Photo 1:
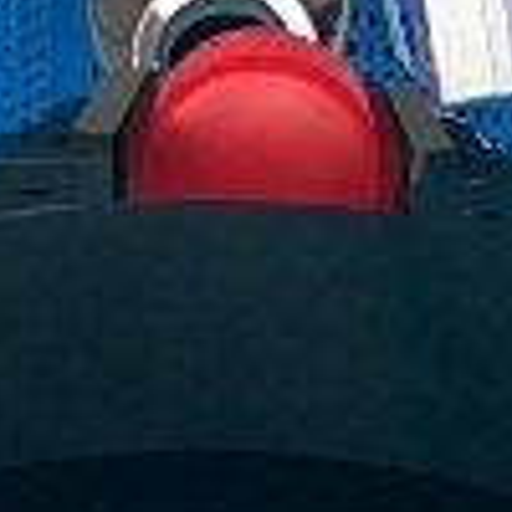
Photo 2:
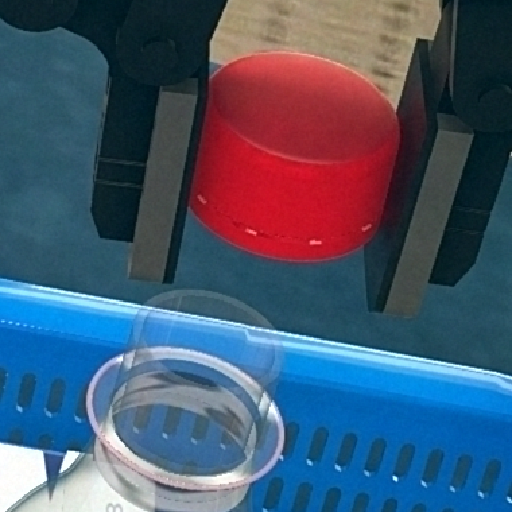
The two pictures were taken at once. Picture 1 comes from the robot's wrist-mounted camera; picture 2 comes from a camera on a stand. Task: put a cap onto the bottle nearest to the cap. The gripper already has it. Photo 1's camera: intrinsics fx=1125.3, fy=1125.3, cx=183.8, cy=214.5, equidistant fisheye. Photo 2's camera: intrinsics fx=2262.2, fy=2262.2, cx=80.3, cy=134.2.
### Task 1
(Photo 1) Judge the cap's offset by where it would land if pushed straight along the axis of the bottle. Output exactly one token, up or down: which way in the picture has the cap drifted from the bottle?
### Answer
down
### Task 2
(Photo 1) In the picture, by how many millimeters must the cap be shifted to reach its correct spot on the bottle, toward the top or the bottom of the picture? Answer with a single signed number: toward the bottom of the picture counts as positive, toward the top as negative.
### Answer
-2 mm
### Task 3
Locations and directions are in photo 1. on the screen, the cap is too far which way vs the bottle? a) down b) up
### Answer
a
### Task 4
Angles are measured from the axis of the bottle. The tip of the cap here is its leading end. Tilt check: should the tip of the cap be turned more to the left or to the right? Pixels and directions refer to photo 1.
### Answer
left
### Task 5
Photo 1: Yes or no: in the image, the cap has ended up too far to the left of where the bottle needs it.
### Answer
No
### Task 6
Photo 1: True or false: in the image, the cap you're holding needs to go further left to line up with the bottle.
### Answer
True
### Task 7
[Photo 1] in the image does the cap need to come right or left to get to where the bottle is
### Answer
left
